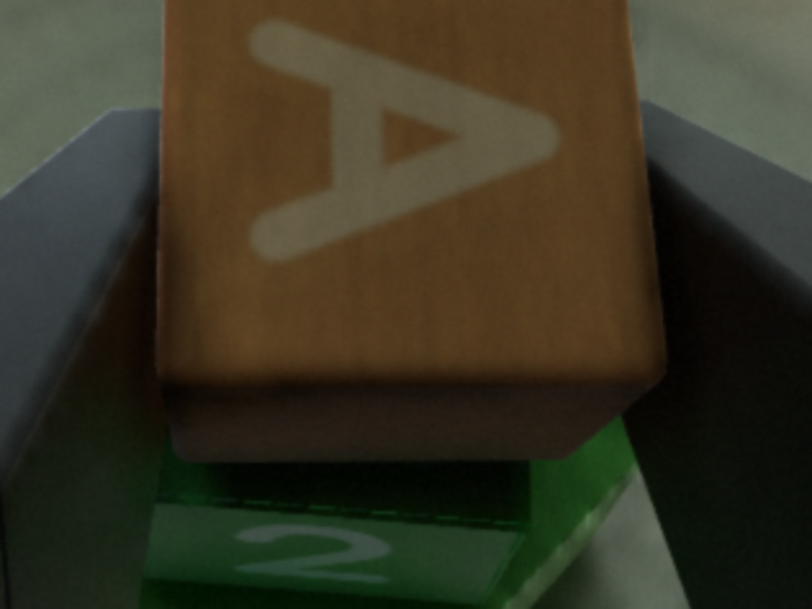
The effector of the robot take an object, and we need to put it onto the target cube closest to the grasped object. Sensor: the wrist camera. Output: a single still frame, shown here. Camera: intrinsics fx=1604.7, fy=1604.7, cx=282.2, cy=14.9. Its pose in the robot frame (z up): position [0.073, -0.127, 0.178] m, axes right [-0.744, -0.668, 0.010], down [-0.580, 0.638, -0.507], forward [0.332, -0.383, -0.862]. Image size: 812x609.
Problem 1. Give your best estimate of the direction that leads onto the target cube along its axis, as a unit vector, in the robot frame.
[0.00, 0.00, -1.00]
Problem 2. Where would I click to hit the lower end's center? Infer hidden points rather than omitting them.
[367, 267]
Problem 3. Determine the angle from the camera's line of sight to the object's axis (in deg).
16°
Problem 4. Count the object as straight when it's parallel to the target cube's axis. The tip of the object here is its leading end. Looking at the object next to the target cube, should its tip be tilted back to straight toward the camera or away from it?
Its tip should be tilted back toward the camera.
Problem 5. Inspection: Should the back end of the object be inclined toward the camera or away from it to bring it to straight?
The back end should be inclined 6° away from the camera.
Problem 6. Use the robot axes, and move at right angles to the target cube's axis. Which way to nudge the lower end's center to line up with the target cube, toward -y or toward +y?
+y
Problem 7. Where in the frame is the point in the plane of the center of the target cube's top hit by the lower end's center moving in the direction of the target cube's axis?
[365, 280]
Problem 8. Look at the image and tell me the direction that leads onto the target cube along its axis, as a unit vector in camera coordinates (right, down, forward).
[-0.01, 0.51, 0.86]
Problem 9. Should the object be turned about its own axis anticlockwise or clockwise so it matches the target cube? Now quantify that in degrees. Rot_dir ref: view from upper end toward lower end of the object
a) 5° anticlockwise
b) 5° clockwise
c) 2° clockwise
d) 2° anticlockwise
b
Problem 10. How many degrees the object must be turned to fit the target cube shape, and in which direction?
5° clockwise
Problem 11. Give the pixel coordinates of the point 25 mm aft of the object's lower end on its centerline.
[398, 159]
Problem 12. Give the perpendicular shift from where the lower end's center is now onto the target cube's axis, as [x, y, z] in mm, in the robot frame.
[0.5, 3.8, 0.0]
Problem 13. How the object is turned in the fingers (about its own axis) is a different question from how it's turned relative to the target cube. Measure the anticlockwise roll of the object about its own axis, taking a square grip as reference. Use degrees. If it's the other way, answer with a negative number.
-1
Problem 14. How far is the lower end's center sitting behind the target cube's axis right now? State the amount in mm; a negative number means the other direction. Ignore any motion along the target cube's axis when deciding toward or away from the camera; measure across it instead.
2.9
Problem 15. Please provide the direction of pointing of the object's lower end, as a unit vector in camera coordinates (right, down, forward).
[-0.03, 0.41, 0.91]
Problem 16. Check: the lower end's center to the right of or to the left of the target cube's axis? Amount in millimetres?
Right, 2.5 mm
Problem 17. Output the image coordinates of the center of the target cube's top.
[329, 311]
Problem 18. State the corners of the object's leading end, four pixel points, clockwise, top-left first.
[178, 88], [543, 88], [575, 463], [172, 466]
